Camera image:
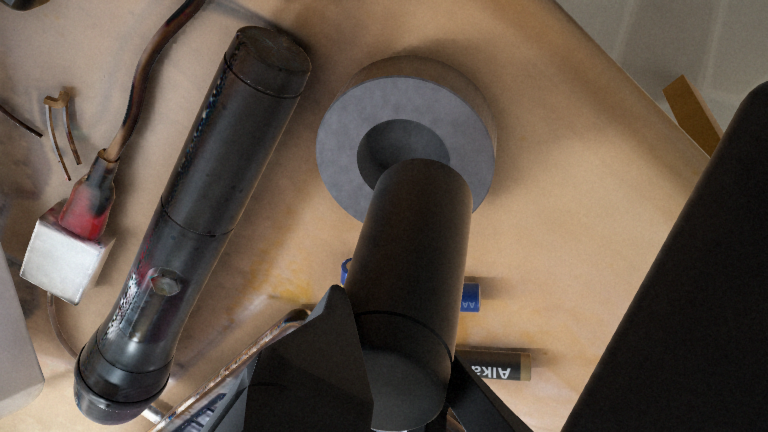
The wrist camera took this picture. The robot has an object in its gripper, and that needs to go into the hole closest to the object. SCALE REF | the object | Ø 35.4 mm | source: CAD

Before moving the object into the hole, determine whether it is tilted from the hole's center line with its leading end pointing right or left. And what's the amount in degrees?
left, 1 degree
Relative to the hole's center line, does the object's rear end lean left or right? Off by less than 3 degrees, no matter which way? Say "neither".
neither
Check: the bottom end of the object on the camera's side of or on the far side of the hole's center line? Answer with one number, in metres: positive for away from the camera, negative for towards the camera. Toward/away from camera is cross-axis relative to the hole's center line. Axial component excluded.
-0.0048
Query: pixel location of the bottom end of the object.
(422, 201)
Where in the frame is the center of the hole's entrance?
(402, 162)
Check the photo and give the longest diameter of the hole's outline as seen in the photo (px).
95 px
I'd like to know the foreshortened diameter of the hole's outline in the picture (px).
82 px
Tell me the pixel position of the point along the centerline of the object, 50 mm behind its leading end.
(402, 293)
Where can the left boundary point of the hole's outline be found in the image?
(357, 149)
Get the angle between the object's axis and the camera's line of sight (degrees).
34 degrees
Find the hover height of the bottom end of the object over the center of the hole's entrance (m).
0.0307 m
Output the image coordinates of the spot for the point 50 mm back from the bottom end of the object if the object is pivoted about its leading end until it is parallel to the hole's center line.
(400, 291)
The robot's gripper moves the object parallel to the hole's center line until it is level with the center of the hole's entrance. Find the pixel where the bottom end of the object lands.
(433, 160)
